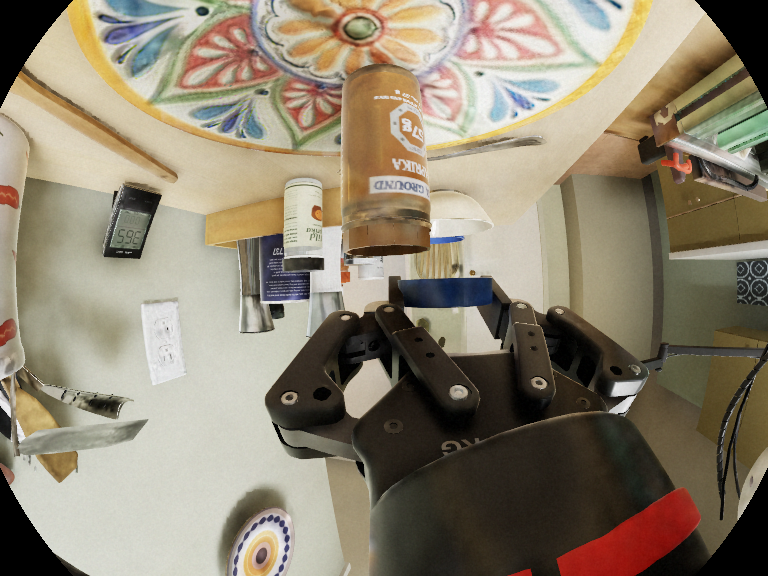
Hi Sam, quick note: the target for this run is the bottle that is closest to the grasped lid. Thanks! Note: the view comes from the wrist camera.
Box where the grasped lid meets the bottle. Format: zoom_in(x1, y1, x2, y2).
zoom_in(290, 160, 570, 440)
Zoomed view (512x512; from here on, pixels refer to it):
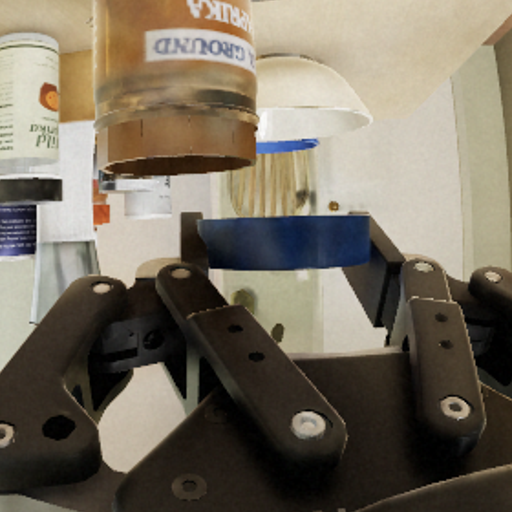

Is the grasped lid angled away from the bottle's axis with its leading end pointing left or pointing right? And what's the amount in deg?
0°

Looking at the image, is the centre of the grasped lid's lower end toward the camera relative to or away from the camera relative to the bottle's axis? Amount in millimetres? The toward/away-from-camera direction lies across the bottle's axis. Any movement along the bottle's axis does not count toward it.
Can't tell exactly from this view: somewhere between 7.0 mm away and 22.0 mm away. I'd look again from closer, or from another side.

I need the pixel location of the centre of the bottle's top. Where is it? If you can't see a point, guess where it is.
(178, 167)

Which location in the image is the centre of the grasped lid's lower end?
(283, 217)

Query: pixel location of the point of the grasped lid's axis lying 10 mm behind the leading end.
(284, 251)

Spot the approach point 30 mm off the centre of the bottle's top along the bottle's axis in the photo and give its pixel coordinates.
(182, 275)

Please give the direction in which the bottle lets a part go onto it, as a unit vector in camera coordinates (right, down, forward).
[-0.04, -1.00, -0.01]

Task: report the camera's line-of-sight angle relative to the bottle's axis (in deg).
84°

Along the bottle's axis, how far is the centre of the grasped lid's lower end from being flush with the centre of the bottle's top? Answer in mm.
14.9 mm

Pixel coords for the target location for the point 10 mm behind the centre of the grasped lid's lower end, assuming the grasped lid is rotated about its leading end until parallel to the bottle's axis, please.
(284, 251)

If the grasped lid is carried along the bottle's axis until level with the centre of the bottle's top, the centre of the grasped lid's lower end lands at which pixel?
(281, 166)

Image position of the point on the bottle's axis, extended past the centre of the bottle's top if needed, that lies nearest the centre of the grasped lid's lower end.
(180, 221)

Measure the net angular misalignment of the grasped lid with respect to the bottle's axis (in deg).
1°
